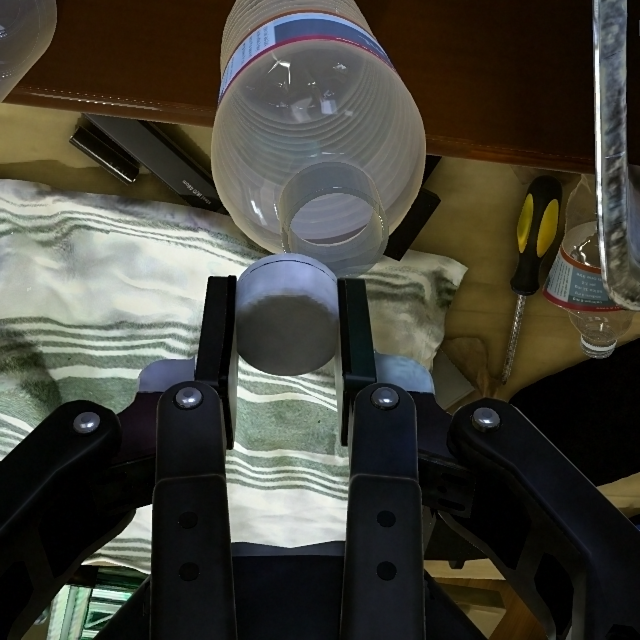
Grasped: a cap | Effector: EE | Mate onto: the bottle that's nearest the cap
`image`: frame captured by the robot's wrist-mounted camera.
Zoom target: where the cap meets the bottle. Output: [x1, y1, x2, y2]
[160, 100, 510, 450]
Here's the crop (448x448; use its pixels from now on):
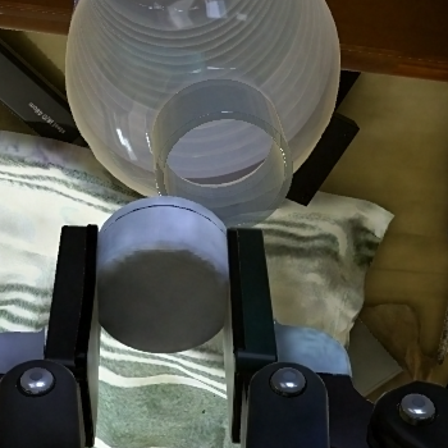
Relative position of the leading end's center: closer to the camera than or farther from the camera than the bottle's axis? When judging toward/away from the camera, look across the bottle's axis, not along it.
farther
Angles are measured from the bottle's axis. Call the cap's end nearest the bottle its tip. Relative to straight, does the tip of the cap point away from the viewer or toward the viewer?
toward
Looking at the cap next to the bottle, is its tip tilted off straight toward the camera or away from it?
Its tip is tilted off toward the camera.
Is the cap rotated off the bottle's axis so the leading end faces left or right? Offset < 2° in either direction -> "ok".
right
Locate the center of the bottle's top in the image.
x=224, y=176
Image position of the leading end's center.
x=163, y=253
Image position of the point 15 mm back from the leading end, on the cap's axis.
x=162, y=300
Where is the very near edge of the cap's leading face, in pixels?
x=153, y=194
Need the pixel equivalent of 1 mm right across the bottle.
5.3
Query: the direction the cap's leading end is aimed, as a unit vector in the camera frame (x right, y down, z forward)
[-0.02, -0.58, 0.81]
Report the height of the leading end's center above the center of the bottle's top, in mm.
3.2 mm
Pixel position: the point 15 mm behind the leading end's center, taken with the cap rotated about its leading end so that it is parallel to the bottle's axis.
x=167, y=297
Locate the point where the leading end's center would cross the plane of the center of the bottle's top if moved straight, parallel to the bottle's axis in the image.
x=163, y=245
